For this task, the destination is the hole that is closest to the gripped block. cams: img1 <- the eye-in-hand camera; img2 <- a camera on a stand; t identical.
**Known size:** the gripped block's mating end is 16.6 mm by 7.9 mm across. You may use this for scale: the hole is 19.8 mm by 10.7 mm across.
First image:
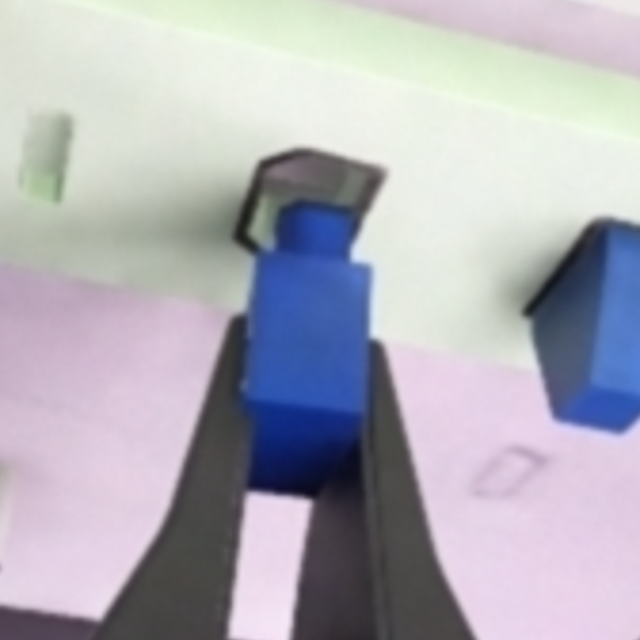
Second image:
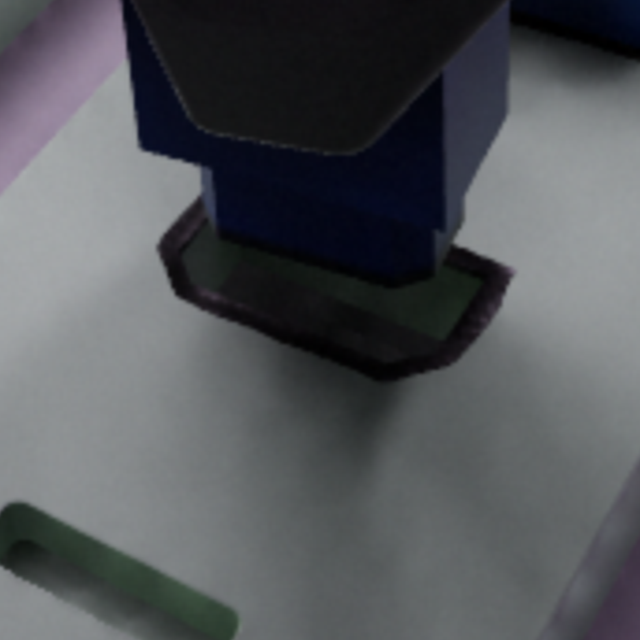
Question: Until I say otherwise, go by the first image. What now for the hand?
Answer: Turn the gripped block 6° clockwise, as seen from its rear end. Then push it straight in.

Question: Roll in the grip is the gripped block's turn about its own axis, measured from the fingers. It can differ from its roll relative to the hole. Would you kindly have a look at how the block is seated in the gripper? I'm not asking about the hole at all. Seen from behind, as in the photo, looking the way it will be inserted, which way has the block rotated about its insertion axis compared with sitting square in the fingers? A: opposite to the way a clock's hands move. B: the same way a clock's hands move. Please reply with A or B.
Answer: A

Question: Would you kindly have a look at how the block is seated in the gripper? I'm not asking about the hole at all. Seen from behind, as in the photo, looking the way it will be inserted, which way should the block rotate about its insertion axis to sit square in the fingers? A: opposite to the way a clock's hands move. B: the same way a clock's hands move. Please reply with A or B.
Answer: B
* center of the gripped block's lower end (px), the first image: (305, 245)
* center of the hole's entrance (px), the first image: (304, 212)
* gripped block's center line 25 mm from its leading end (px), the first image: (290, 441)
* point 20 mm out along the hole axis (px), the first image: (288, 364)
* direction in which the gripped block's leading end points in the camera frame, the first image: [0.04, -0.87, 0.49]
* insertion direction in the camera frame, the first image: [0.07, -0.88, 0.47]
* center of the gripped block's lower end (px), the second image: (326, 226)
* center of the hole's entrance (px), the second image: (321, 273)
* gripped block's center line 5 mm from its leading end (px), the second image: (323, 172)
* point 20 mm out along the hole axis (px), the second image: (313, 59)
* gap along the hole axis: 4 mm
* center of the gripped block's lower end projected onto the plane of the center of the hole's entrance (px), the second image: (327, 268)
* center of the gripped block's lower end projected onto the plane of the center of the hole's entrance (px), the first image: (308, 214)
